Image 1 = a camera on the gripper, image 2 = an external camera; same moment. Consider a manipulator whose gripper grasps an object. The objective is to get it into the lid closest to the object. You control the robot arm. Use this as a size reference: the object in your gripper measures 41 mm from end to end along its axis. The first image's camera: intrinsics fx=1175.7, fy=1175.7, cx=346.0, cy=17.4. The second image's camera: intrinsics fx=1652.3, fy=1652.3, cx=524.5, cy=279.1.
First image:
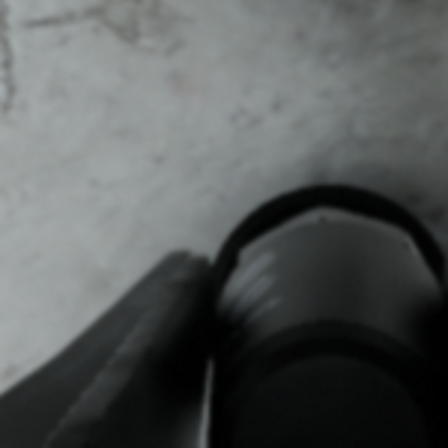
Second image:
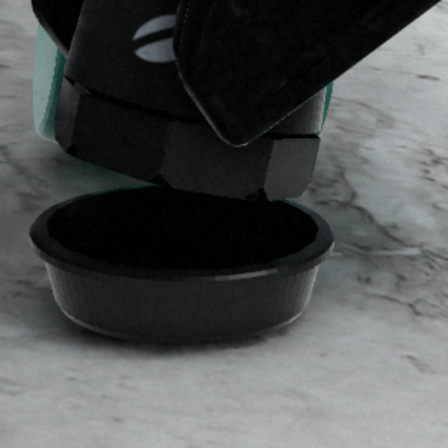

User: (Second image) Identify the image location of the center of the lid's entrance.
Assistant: (184, 225)
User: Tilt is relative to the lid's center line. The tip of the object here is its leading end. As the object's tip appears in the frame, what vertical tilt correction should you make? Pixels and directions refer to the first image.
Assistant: Tip tilted down
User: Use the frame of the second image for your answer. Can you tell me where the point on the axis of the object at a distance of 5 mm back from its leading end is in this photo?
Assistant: (188, 125)
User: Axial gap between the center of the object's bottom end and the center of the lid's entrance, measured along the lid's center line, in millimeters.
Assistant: 7.6 mm
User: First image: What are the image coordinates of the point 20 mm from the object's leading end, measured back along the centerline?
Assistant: (332, 372)
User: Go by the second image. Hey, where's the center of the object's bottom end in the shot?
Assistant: (179, 165)
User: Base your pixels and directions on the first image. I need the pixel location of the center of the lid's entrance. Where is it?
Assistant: (330, 314)
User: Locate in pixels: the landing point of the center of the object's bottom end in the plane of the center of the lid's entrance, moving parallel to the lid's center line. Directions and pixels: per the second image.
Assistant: (179, 225)
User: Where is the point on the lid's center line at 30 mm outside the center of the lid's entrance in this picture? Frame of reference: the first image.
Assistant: (329, 342)
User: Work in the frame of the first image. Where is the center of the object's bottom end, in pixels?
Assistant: (333, 316)
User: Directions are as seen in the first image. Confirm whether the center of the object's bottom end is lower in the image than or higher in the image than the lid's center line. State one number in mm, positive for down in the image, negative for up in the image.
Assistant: -0.5
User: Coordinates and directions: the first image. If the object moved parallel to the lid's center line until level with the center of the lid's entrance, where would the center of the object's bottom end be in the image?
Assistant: (333, 310)
